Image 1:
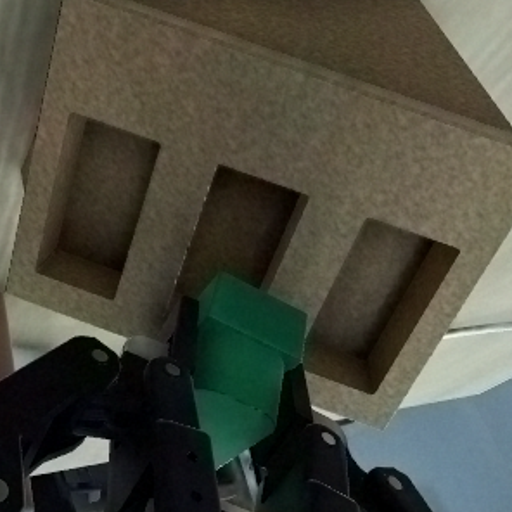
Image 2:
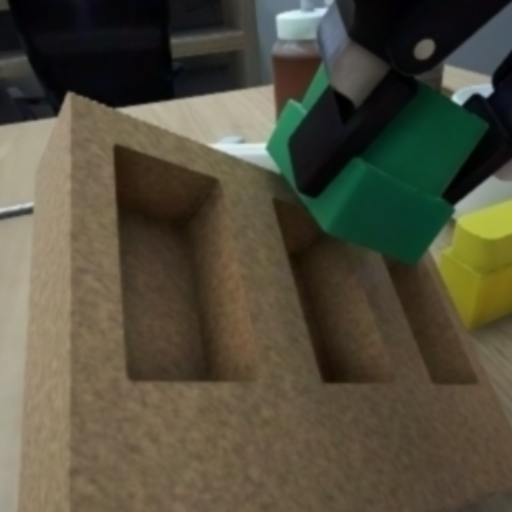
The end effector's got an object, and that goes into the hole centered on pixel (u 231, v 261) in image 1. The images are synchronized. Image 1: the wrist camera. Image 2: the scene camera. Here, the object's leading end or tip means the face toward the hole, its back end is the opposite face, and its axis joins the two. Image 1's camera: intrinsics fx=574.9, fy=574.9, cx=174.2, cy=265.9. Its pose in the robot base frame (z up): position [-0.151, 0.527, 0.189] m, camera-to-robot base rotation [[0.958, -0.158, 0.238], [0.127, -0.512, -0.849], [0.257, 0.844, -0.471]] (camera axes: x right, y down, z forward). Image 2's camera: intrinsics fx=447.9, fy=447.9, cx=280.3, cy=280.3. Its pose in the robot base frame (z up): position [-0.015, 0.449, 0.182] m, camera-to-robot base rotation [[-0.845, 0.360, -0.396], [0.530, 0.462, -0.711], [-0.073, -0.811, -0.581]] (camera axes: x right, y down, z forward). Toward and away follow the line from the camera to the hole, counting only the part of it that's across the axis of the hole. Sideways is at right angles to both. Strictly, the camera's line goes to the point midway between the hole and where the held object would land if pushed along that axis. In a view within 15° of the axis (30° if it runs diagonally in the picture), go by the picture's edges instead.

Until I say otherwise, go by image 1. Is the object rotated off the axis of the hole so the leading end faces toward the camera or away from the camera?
toward
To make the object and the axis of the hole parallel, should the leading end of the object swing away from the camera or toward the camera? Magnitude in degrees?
away, 22°
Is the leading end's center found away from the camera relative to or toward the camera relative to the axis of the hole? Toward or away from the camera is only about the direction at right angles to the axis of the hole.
away
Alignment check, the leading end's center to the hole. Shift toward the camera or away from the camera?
toward
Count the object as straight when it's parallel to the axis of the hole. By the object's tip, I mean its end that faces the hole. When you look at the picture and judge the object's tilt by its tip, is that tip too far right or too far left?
The tip is too far right.
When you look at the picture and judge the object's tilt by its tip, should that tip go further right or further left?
The tip should go further left.
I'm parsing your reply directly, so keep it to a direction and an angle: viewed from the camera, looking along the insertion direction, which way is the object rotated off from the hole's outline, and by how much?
clockwise 11°
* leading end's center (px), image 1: (219, 338)
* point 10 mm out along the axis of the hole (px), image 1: (228, 273)
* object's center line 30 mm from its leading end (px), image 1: (201, 414)
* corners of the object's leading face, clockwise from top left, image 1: (220, 268), (309, 313), (218, 392), (146, 359)
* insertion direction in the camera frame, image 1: [0.17, -0.41, 0.89]
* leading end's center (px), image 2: (331, 200)
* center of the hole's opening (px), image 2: (331, 287)
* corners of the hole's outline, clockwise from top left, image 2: (270, 196), (338, 220), (397, 383), (322, 383)
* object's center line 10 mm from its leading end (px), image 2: (347, 171)
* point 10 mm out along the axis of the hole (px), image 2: (354, 270)
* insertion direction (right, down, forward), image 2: [-0.60, 0.50, 0.62]
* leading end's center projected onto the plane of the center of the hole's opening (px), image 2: (302, 226)
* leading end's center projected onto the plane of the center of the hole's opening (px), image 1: (223, 318)
